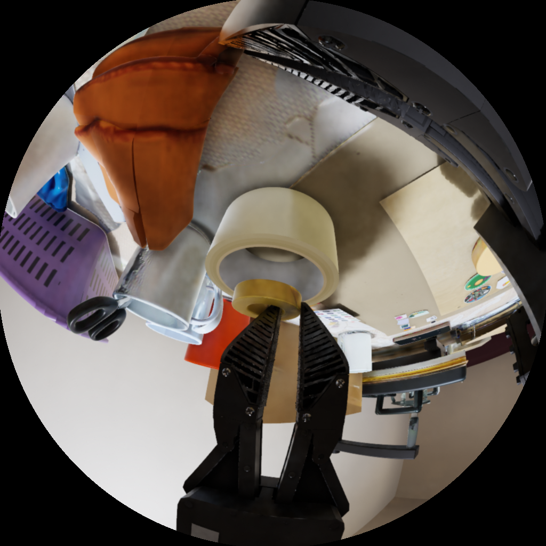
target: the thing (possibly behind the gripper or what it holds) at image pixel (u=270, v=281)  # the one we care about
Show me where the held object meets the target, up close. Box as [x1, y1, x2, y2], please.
[130, 170, 350, 390]
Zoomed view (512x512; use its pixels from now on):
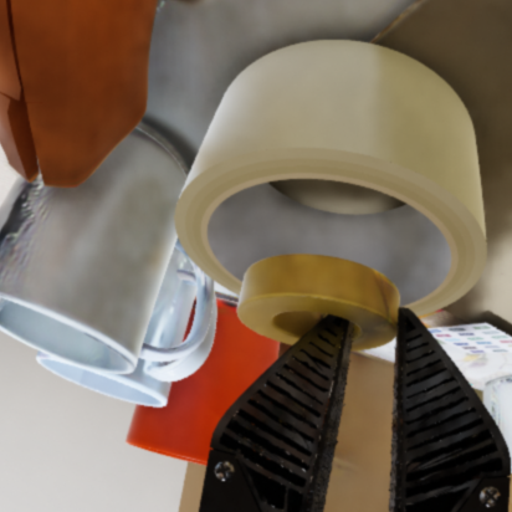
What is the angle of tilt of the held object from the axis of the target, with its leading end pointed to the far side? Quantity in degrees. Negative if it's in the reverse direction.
-3
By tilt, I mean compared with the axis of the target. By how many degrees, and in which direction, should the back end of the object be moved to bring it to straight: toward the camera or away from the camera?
3°, toward the camera
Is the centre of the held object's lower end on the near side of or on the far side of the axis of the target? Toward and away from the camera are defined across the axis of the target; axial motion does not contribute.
far side
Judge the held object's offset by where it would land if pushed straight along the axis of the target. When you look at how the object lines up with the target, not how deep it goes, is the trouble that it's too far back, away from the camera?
Yes
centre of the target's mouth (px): (326, 260)
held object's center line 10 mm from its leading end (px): (317, 321)
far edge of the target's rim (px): (319, 309)
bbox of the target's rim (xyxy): [206, 179, 451, 312]
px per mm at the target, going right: 3.2
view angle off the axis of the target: 60°
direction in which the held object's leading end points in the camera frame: [0.12, -0.86, 0.50]
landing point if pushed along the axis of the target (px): (325, 263)
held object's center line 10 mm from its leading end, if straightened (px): (316, 321)
